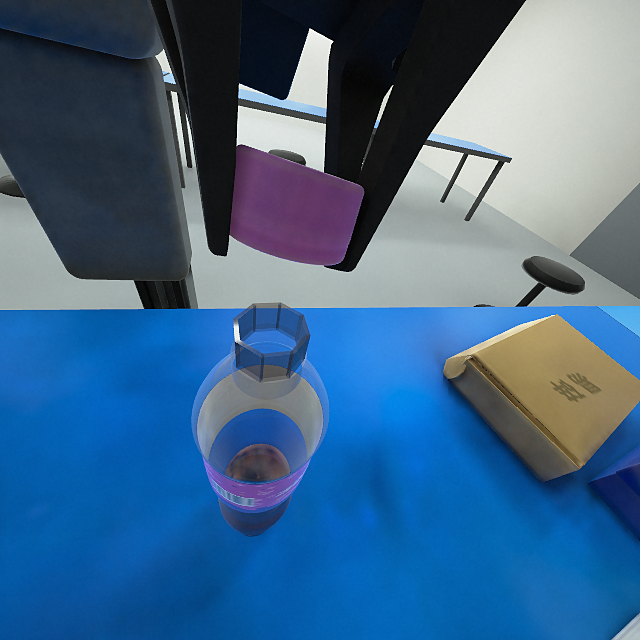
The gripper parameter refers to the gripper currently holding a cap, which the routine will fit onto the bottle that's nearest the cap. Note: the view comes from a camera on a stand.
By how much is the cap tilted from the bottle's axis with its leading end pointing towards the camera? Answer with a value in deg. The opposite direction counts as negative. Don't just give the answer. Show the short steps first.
If it were straight, the cap would be seen about 62° from end-on
It's seen about 75° from end-on
Its tail end leans 75 - 62 = 13° away from the camera, so its leading end points towards the camera
Answer: 13
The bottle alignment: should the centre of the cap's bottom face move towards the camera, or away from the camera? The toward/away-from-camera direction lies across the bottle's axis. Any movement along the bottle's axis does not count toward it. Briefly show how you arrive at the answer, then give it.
Leading end at (286, 240), bottle at (272, 326)
Gap along the axis ≈ 28.5 mm
Pushed straight on, it lands at (277, 320)
Its miss has a component of 7.3 px away from the camera
Scale that way ≈ 2.22 px/mm
Offset = 7.3 / 2.22 = 3.3 mm
Answer: towards
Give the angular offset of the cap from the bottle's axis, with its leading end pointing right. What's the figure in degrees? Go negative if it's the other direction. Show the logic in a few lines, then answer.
Leading end at (286, 240)
10 mm back along its center line: (296, 199)
If it were straight, that would be at (291, 200)
The difference has a component of 5.1 px right
At about 4.41 px/mm, that's 5.1 / 4.41 = 1.2 mm
Its tail end leans asin(1.2 / 10) = 7° that way, so its leading end points left
Answer: -7
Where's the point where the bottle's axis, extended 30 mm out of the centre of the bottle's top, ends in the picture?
(280, 240)
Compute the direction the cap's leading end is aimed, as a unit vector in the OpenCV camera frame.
[-0.29, 0.83, 0.48]
